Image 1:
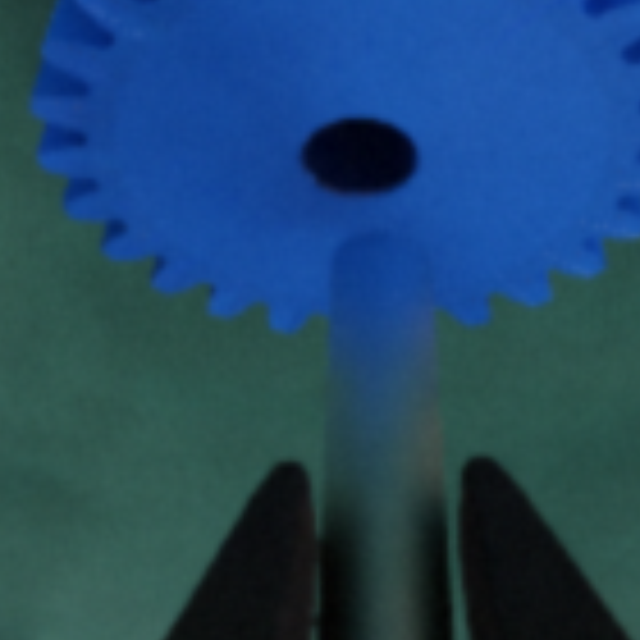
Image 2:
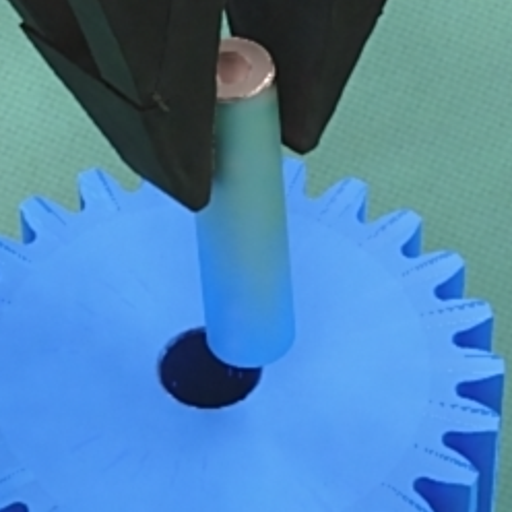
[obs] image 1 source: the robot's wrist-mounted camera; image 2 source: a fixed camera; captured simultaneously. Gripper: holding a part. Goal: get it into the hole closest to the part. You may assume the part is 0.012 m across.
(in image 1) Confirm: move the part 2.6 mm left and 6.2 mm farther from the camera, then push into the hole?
No. That move goes the wrong way. Tilt the part's tail end 5 degrees farther from the camera, pivoting on its leading end. Shift the part 2.6 mm left and 6.2 mm closer to the camera. Then guide it straight in.
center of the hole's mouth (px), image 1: (358, 159)
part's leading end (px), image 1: (381, 262)
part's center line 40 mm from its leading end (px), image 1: (384, 603)
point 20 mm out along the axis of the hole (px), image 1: (359, 295)
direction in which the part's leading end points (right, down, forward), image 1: [0.05, -0.61, 0.79]
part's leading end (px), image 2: (251, 336)
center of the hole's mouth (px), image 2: (209, 367)
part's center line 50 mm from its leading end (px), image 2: (227, 67)
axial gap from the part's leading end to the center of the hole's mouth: 10.9 mm
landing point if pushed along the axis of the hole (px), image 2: (251, 387)
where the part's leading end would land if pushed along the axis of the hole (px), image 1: (379, 192)
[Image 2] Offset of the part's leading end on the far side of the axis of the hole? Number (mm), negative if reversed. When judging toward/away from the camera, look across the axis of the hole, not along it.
-3.5
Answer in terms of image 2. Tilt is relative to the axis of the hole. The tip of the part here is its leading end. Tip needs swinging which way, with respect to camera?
Away from the camera.
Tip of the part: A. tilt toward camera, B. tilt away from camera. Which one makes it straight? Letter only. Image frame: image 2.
B
